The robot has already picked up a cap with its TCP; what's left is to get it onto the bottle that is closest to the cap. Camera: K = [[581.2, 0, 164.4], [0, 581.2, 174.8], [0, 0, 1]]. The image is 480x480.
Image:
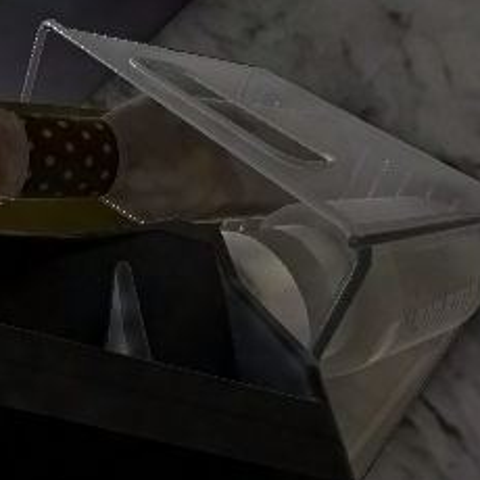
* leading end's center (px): x=234, y=317
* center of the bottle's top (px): x=270, y=297
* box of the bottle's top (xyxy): [218, 228, 332, 368]
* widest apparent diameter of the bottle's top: 145 px
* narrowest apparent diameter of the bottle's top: 110 px
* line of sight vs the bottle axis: 39 degrees
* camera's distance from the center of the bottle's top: 17.3 cm
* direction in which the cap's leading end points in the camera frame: [0.71, -0.06, 0.70]
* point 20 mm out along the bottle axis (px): x=223, y=308
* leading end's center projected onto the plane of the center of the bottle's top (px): x=274, y=307
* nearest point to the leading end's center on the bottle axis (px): x=230, y=306
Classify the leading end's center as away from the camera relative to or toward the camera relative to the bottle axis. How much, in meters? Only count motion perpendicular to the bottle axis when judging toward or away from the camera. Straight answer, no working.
toward, 0.0004 m
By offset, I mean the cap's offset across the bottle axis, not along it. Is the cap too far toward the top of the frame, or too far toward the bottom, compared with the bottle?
Too far toward the bottom
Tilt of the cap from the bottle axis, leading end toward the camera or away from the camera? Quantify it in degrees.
0 degrees
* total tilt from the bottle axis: 4 degrees
